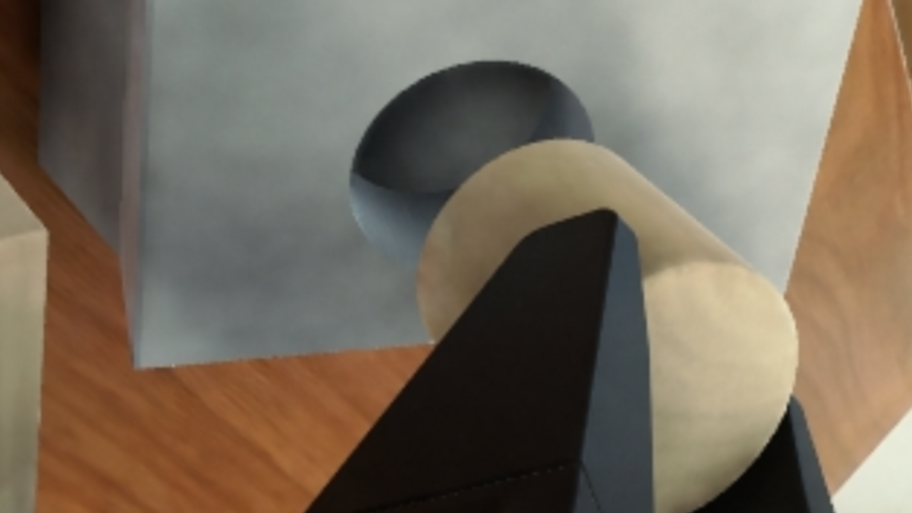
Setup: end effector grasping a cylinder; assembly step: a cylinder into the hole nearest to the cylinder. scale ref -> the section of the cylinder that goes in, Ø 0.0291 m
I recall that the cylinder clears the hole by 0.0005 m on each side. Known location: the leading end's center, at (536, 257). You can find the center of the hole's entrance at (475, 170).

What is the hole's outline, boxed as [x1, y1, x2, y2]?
[350, 60, 594, 273]

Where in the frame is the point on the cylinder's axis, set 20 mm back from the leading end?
(624, 346)

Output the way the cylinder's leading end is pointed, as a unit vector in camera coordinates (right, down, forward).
[-0.48, -0.34, 0.81]

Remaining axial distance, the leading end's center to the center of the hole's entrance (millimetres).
17.6 mm

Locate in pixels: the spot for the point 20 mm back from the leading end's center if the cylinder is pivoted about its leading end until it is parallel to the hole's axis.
(594, 373)

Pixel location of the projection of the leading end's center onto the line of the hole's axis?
(516, 256)

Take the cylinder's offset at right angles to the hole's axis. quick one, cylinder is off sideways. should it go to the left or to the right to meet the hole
to the left

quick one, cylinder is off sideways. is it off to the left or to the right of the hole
to the right

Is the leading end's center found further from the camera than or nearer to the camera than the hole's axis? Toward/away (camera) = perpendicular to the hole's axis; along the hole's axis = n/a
Further

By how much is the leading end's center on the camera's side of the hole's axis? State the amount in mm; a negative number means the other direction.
-1.5

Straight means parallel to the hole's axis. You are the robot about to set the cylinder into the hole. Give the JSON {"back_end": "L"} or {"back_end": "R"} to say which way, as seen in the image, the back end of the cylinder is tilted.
{"back_end": "R"}

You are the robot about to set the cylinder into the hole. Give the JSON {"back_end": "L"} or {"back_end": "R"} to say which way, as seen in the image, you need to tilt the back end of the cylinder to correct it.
{"back_end": "L"}

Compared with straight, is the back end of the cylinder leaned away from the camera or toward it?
Toward the camera

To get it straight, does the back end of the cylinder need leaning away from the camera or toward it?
Away from the camera
